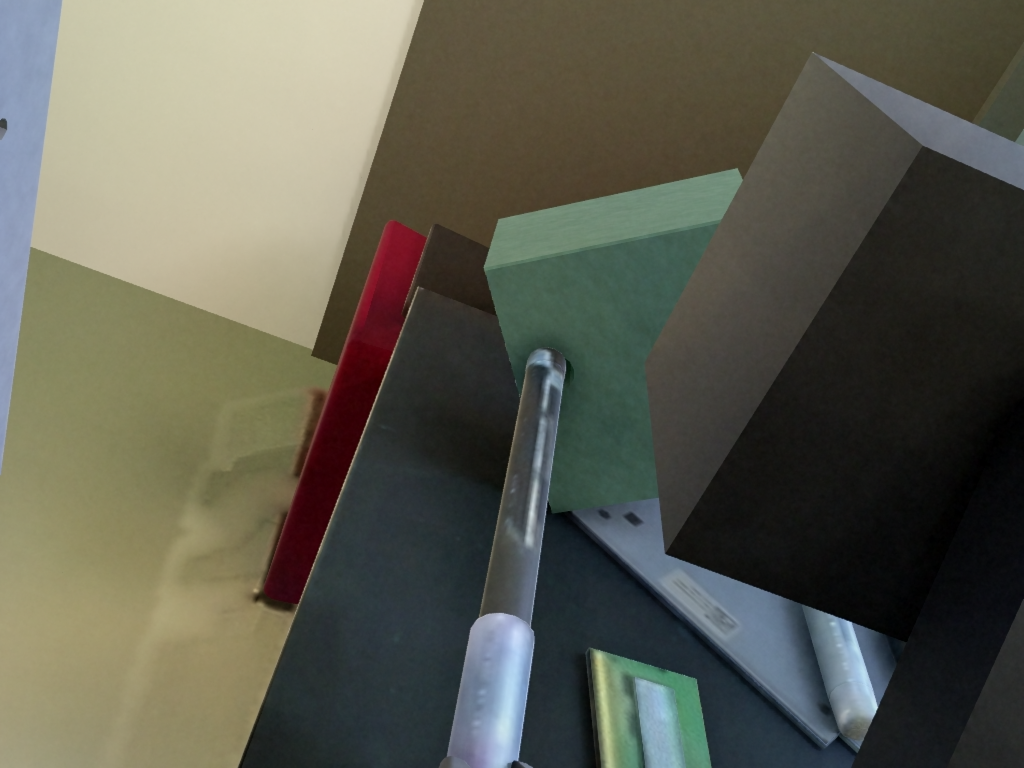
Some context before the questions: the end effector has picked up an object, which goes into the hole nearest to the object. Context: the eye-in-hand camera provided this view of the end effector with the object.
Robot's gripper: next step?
Swing the object's rear end 8 degrees toward the viewer, pivoting on its leading end. Shift the object 1.8 mm to the right and 5.4 mm away from the viewer. Then push it straight in.

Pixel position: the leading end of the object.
[547, 362]

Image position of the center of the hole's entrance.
[552, 373]

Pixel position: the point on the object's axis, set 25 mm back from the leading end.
[538, 416]

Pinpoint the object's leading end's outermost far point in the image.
[545, 377]

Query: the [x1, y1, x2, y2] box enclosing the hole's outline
[530, 353, 574, 393]

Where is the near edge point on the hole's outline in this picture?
[554, 353]

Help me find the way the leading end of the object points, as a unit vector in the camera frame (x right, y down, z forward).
[0.12, -0.60, 0.79]

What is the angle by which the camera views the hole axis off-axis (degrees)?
28

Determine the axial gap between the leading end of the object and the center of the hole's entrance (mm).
3.4

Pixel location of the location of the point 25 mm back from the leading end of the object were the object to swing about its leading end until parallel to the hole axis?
[542, 406]

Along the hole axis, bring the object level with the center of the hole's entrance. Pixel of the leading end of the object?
[547, 356]
